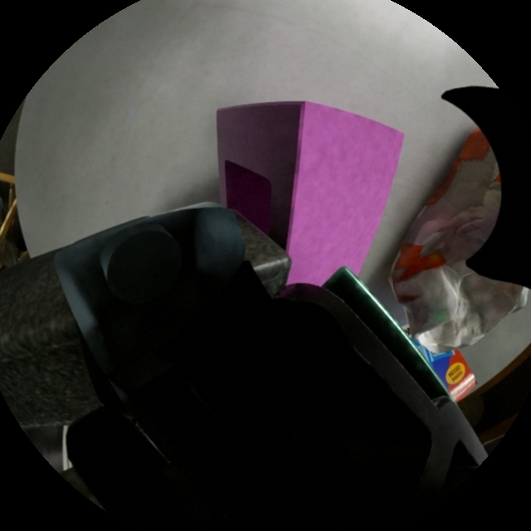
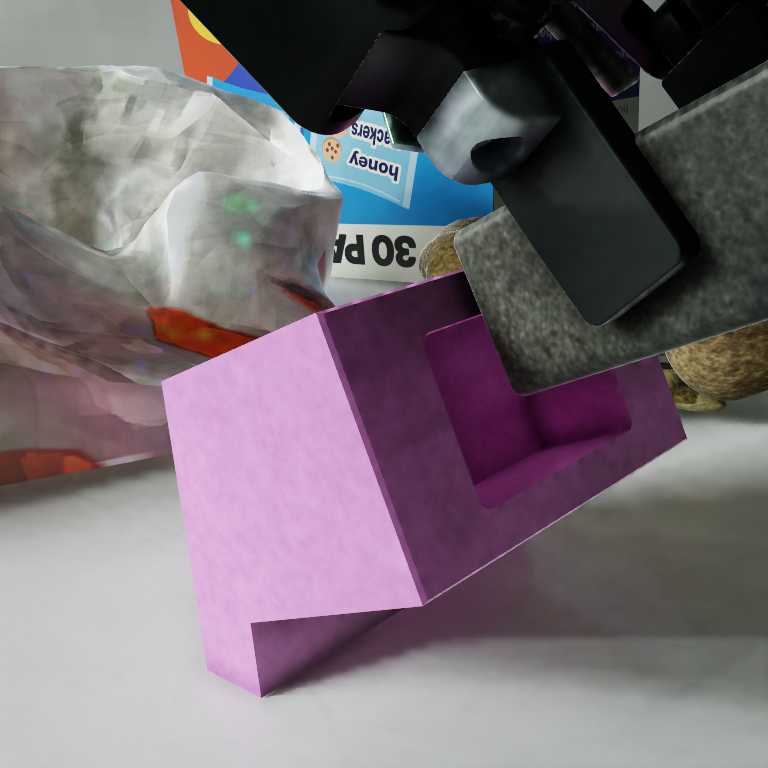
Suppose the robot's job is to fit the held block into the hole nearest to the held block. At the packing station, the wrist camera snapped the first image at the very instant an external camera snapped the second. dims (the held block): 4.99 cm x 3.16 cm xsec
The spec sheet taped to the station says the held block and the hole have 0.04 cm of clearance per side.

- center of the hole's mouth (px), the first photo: [244, 234]
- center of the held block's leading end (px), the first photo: [252, 290]
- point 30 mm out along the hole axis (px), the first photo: [164, 260]
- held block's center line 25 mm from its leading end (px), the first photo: [182, 314]
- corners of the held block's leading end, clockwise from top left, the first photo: [235, 206], [297, 257], [266, 358], [230, 306]
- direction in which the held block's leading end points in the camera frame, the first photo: [0.82, -0.24, 0.51]
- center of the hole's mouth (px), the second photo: [536, 385]
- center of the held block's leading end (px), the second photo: [568, 284]
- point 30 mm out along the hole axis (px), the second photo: [674, 346]
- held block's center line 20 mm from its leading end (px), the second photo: [646, 251]
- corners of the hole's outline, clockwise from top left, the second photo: [419, 335], [581, 278], [634, 427], [483, 513]
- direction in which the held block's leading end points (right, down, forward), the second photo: [-0.55, 0.22, 0.81]
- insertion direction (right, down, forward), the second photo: [-0.65, 0.22, 0.72]
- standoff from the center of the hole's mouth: 5.5 mm
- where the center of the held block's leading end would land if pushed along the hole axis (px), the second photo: [545, 292]
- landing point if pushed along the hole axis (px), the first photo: [265, 285]
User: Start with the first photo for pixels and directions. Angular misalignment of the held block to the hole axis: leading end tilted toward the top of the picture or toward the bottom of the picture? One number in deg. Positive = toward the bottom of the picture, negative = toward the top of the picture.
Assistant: +4
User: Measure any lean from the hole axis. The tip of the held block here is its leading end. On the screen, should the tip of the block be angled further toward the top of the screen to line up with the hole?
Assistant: Yes
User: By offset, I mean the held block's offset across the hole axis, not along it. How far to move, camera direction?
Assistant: 2.8 mm away from the camera.
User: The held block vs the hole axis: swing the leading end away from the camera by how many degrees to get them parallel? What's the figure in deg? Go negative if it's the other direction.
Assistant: -7
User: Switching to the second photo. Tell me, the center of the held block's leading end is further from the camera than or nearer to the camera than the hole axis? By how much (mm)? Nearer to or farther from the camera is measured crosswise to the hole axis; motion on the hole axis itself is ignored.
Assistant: 11.7 mm further
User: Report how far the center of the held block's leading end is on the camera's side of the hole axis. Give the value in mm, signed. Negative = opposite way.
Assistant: -11.7
